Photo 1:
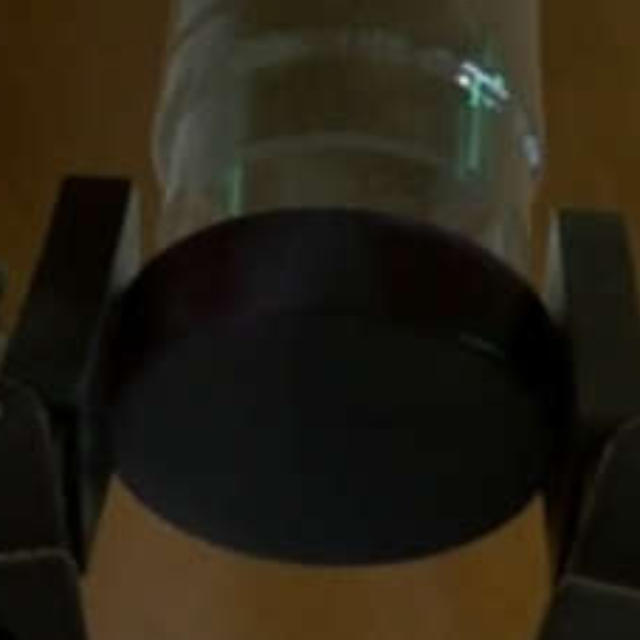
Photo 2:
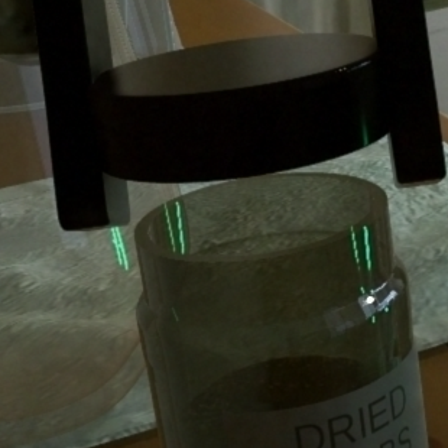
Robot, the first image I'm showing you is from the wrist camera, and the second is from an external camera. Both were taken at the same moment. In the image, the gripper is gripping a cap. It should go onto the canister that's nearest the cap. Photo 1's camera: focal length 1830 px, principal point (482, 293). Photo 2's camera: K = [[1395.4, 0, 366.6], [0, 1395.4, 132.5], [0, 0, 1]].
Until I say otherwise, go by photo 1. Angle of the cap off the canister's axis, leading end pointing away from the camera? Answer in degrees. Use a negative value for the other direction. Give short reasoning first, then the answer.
If it were straight, the cap would be seen about 56° from end-on
It's seen about 53° from end-on
Its rear end leans 56 - 53 = 3° toward the camera, so its leading end points away from the camera
Answer: 3
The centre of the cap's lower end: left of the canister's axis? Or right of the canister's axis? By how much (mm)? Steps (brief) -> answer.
Leading end at (336, 352), canister at (345, 256)
Gap along the axis ≈ 11.7 mm
Pushed straight on, it lands at (340, 259)
Its miss has a component of 4.2 px left
Scale that way ≈ 9.7 px/mm
Offset = 4.2 / 9.7 = 0.4 mm
Answer: 0.4 mm left
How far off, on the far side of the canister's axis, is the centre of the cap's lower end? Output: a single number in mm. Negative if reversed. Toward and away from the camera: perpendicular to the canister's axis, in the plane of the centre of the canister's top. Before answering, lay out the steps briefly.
Photo 1: leading end at (336, 352), canister at (345, 256)
Photo 2: leading end at (247, 141), canister at (261, 213)
Let g be the gap along the axis, d the offset away from photo 1's camera, and s the offset to the right in photo 1
s ≈ -0.4 mm
In photo 1 it looks 9.6 mm out along the axis: 0.79 g + 0.61 d = 9.6
In photo 2 it looks 10.9 mm out along the axis: 0.95 g - 0.32 d - 0.02 s = 10.9
Solving: g = 11.7 mm, d = 0.6 mm
Answer: 0.6
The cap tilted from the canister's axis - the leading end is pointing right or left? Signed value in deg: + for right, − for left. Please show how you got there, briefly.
Leading end at (336, 352)
10 mm back along its center line: (331, 434)
If it were straight, that would be at (331, 437)
The difference has a component of 0.7 px left
At about 10.41 px/mm, that's 0.7 / 10.41 = 0.1 mm
Its rear end leans asin(0.1 / 10) = 1° that way, so its leading end points right
Answer: 1
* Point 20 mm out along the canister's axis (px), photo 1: (337, 420)
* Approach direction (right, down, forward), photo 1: [-0.01, -0.80, 0.59]
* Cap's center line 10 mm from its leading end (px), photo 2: (237, 75)
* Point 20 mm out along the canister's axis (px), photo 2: (242, 85)
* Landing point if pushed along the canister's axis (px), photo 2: (258, 215)
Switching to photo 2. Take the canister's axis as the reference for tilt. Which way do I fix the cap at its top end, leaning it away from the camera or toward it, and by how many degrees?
Toward the camera, 3°
